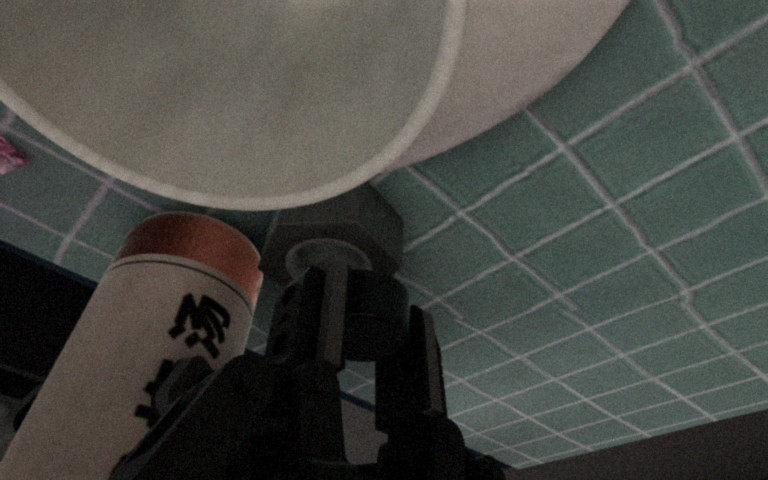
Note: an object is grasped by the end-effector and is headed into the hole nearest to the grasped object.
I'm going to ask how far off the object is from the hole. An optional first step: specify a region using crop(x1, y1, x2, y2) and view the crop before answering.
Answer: crop(250, 100, 560, 410)
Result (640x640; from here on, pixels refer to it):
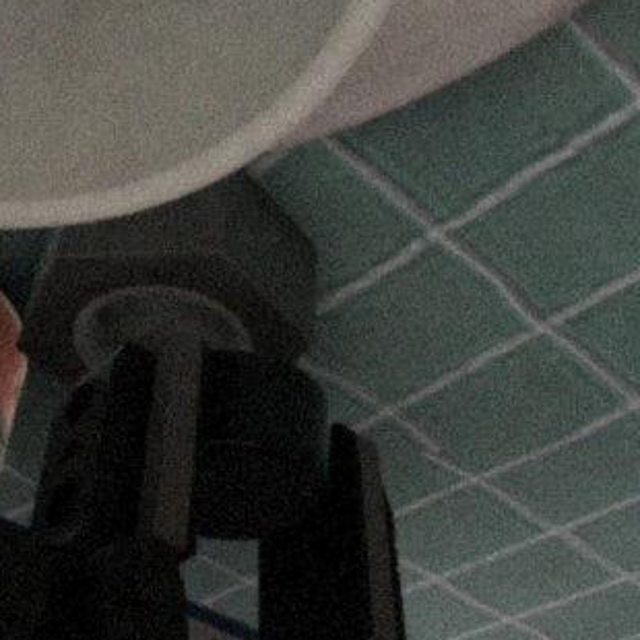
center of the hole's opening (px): (162, 346)
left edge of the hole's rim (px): (82, 336)
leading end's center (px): (236, 407)
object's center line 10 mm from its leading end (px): (231, 460)
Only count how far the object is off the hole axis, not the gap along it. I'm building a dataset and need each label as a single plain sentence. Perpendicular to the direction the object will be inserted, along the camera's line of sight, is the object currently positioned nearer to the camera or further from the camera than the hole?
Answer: It is positioned nearer to the camera.
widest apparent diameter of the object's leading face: 189 px
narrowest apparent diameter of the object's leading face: 110 px
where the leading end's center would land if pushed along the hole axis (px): (246, 284)
